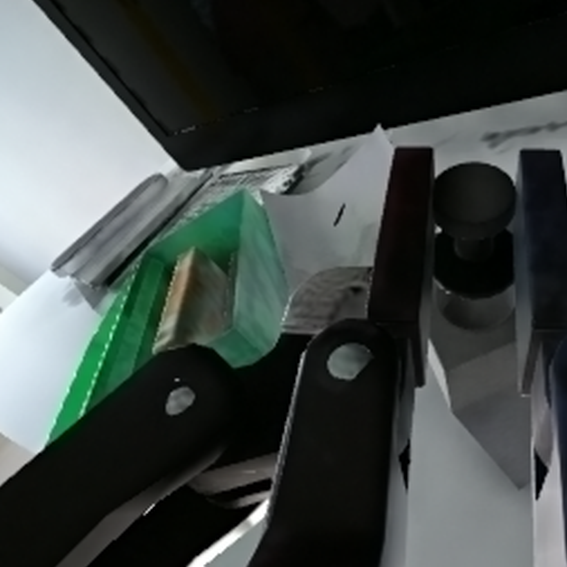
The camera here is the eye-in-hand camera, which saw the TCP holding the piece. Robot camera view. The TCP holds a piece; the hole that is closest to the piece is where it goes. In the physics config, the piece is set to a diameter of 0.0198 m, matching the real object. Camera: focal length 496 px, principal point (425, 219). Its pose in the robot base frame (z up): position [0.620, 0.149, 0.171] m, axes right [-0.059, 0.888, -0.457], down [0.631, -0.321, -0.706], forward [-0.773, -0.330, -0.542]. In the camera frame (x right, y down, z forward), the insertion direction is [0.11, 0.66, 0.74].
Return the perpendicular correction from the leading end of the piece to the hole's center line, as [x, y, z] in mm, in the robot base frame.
[-10.4, 0.1, 1.7]
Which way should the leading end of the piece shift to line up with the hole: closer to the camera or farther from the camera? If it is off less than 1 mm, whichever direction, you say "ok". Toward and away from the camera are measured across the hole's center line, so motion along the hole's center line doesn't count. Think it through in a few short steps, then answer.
Leading end at (474, 262), hole at (475, 295)
Gap along the axis ≈ 28.9 mm
Pushed straight in, it lands at (478, 329)
Its miss has a component of 34.5 px closer to the camera
Scale that way ≈ 3.29 px/mm
Offset = 34.5 / 3.29 = 10.5 mm
Answer: farther
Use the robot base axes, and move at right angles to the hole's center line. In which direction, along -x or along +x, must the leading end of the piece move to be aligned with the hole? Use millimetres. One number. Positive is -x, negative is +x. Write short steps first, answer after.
Move right ≈ -0.2 mm, along [-0.03, 0.93, -0.36]
Move farther from the camera ≈ 10.5 mm, along [-0.99, 0.03, 0.16]
x: -0.2 × -0.03 + 10.5 × -0.99 = -10.4 mm
Answer: +10.4
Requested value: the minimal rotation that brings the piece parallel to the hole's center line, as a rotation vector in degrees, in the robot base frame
[1, 0, 0]
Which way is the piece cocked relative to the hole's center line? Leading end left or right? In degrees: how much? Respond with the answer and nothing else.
1 deg left
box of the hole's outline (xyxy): [436, 263, 515, 330]
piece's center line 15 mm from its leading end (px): (473, 215)
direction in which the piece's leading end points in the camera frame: [0.09, 0.66, 0.74]
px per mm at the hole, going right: 3.7
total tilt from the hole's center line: 1 deg
